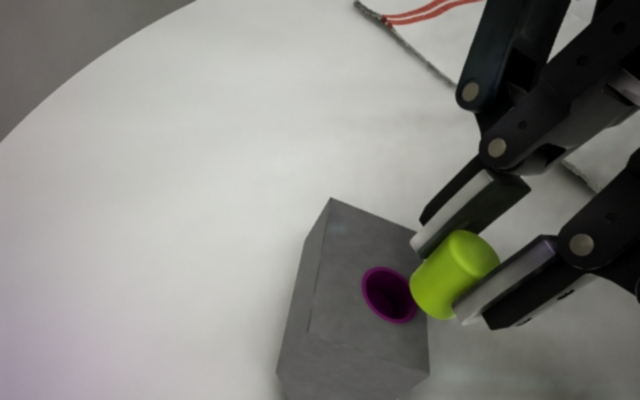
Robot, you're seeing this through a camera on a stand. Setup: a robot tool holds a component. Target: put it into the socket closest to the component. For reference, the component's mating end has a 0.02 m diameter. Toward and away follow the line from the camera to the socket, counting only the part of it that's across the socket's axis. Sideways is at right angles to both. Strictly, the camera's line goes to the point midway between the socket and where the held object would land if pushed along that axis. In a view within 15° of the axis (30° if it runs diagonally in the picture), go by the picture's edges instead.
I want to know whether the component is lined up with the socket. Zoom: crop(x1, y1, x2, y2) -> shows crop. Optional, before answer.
crop(310, 190, 510, 390)
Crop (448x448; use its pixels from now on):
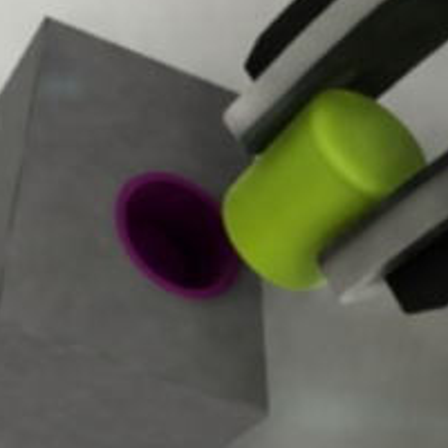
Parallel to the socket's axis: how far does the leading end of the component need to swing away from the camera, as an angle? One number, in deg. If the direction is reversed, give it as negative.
1.0
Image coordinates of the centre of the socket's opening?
(178,232)
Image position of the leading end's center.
(276,233)
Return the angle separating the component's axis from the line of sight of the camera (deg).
49.4
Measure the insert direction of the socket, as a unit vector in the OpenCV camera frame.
[-0.38, 0.65, 0.66]
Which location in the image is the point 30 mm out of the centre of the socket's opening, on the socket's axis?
(272,133)
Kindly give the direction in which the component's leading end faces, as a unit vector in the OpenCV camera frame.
[-0.39, 0.66, 0.65]
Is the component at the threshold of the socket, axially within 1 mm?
no
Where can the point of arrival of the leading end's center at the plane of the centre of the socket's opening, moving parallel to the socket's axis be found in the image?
(211,294)
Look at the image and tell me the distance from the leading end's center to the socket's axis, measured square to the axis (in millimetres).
11.9
